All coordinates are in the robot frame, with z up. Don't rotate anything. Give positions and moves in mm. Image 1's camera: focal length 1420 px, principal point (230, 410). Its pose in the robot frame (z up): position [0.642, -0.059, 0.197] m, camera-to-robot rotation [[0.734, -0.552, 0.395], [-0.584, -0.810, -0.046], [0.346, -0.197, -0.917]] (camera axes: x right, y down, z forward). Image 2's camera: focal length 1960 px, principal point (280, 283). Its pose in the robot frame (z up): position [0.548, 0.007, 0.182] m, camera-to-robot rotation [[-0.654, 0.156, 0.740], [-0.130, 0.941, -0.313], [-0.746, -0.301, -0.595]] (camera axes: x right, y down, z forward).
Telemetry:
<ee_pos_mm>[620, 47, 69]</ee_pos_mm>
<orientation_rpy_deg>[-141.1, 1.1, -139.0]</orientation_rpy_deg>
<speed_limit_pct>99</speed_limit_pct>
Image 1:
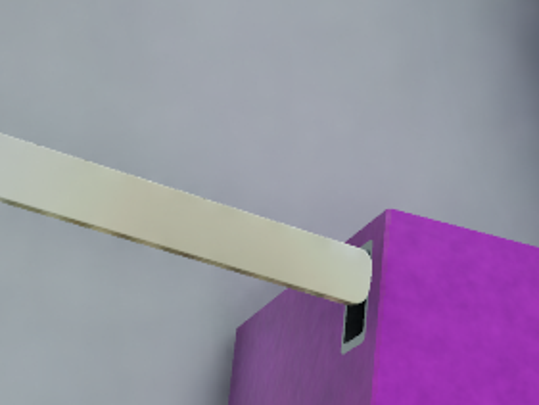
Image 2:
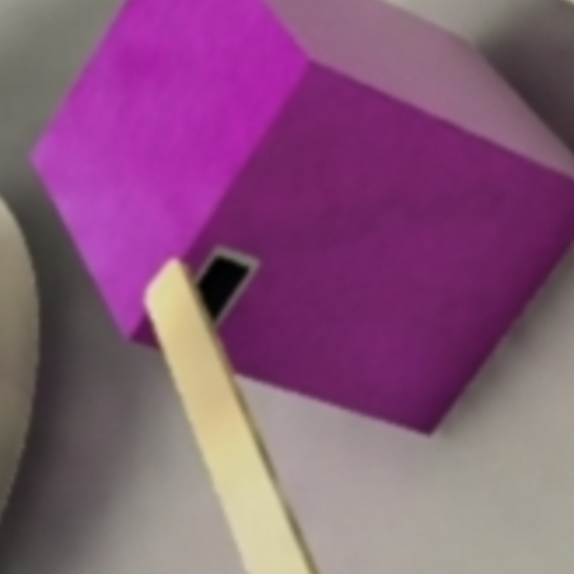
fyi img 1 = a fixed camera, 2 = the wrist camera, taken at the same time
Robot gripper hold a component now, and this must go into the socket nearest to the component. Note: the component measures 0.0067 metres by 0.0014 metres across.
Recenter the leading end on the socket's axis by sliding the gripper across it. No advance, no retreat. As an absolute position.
[621, 48, 59]
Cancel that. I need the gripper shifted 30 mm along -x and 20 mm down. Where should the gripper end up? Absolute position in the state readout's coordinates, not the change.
[590, 47, 49]
